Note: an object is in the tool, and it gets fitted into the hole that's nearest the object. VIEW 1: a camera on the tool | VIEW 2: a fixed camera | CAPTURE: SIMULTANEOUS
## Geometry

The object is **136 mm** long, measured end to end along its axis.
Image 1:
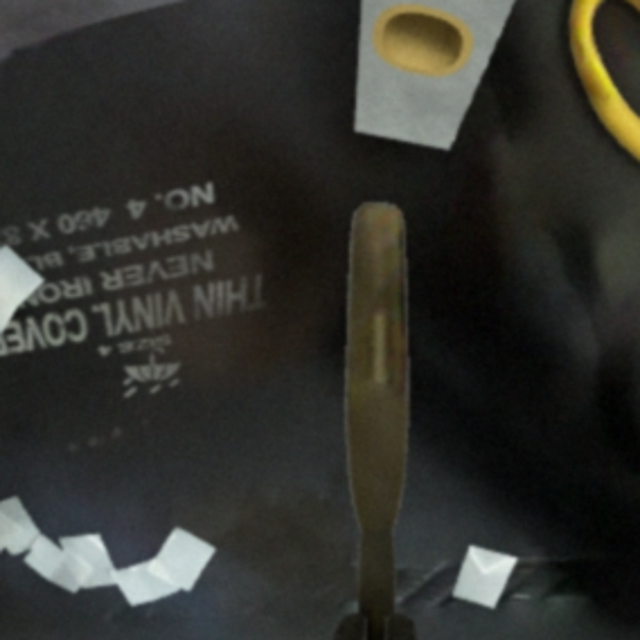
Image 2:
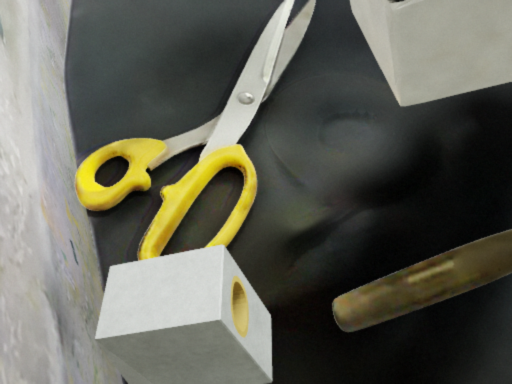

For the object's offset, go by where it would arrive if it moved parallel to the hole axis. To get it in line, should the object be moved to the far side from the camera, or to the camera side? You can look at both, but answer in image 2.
To the camera side, 8.7 mm.
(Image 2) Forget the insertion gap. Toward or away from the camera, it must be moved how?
Toward the camera
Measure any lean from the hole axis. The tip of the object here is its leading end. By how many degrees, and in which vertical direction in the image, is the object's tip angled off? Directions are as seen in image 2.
12° down
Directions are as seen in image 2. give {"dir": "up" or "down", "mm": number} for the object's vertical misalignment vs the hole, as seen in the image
{"dir": "down", "mm": 8.6}
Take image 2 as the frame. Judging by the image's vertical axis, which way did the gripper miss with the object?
Down
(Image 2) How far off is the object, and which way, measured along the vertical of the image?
8.6 mm toward the bottom
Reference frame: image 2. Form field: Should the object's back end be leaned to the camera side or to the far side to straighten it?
The back end should be leaned 6° to the far side.
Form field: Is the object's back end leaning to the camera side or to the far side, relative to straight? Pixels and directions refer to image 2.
The back end leans 6° to the camera side.
